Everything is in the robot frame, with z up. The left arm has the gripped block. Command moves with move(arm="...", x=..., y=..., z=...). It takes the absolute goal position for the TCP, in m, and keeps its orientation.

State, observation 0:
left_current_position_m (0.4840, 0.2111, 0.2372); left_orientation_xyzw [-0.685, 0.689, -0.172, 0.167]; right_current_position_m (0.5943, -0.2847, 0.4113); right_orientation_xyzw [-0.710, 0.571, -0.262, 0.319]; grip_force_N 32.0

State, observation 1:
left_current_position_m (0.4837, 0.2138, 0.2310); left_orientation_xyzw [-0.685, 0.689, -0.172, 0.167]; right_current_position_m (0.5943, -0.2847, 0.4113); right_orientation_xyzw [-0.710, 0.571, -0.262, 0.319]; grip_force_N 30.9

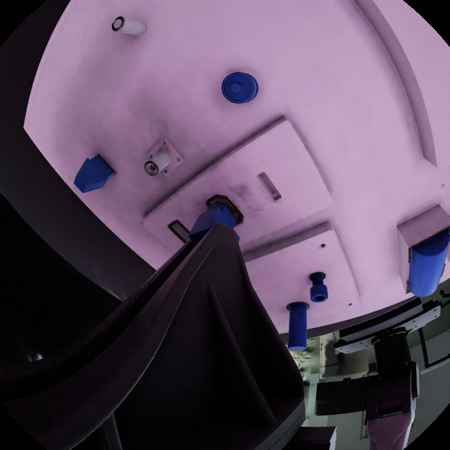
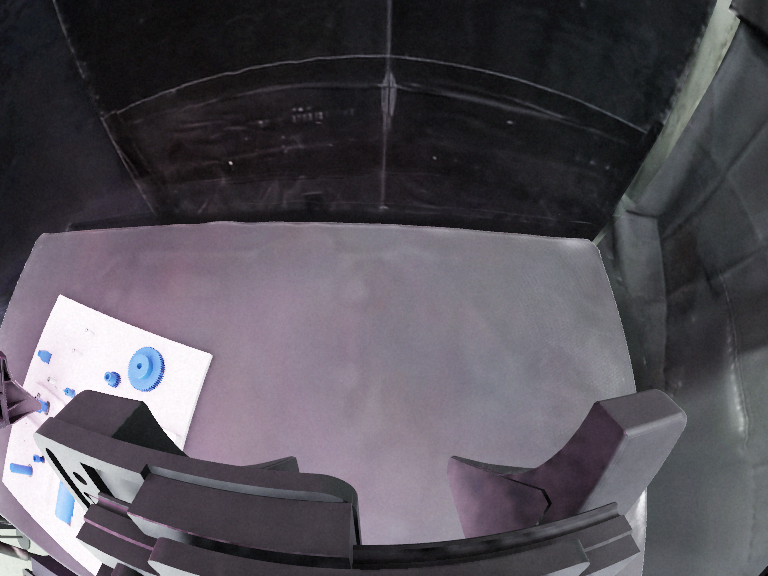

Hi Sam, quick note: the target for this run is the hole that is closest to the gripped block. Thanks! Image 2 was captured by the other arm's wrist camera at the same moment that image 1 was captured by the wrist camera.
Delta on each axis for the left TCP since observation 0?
(-0.0003, 0.0027, -0.0062)
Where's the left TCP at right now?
(0.4837, 0.2138, 0.2310)
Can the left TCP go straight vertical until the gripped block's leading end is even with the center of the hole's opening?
move(arm="left", x=0.4837, y=0.2138, z=0.2281)
